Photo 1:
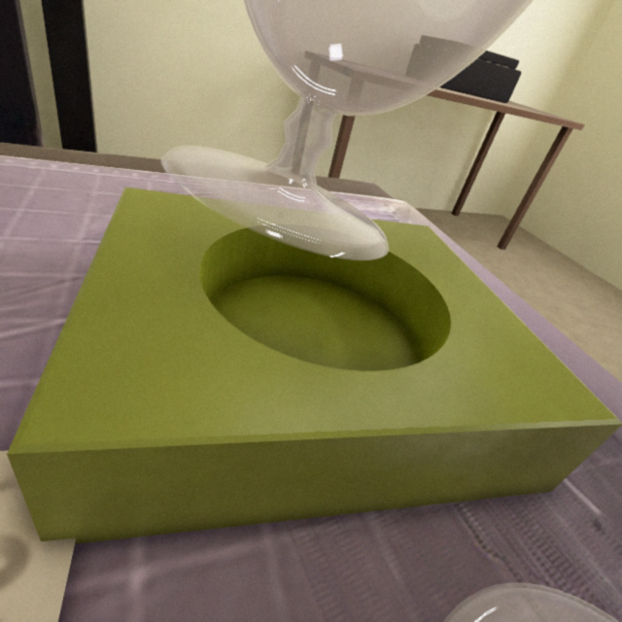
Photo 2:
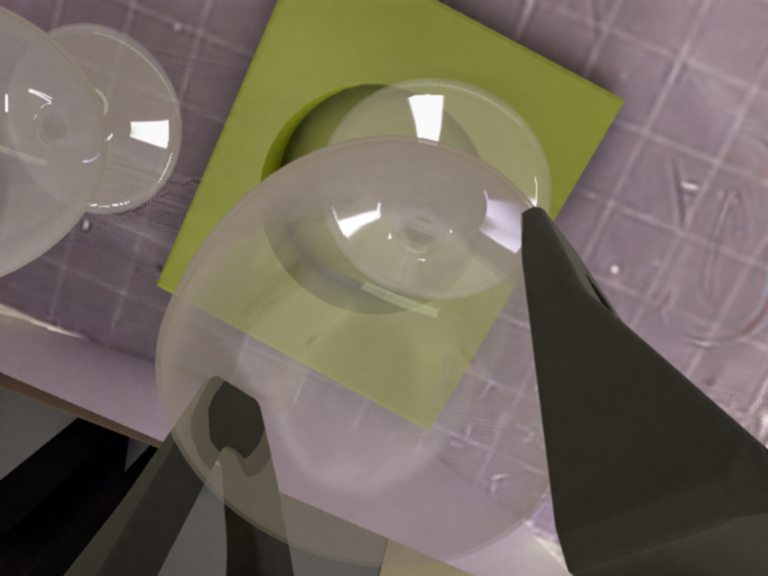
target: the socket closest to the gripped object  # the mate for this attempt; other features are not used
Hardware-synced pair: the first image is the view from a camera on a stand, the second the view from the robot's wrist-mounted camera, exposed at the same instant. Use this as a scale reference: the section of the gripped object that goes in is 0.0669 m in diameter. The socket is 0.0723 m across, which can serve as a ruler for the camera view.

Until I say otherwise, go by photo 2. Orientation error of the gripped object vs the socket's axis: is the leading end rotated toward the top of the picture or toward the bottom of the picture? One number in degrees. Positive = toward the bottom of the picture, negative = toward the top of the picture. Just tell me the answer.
-11.4
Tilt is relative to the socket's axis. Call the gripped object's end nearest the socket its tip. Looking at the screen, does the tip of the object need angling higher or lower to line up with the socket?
Lower
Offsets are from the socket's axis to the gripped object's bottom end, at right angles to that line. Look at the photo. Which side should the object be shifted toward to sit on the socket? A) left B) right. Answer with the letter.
A
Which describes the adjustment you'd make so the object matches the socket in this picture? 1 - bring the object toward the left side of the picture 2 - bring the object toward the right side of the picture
1
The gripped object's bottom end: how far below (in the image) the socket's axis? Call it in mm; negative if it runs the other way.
-5.6
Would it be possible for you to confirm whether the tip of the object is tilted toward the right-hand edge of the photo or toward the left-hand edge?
It is tilted toward the right-hand edge.
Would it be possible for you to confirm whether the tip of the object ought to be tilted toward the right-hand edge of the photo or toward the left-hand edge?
It ought to be tilted toward the left-hand edge.
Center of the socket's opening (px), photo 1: [329, 280]
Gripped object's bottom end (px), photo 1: [282, 201]
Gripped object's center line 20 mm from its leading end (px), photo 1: [308, 130]
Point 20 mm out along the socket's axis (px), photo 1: [347, 216]
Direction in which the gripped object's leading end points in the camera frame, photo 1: [-0.38, 0.81, 0.46]
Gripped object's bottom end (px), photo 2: [433, 194]
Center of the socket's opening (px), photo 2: [371, 203]
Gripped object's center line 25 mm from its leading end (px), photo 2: [421, 228]
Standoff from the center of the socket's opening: 15.7 mm
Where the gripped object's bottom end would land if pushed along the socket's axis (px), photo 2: [437, 187]
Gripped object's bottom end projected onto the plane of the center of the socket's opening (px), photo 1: [273, 249]
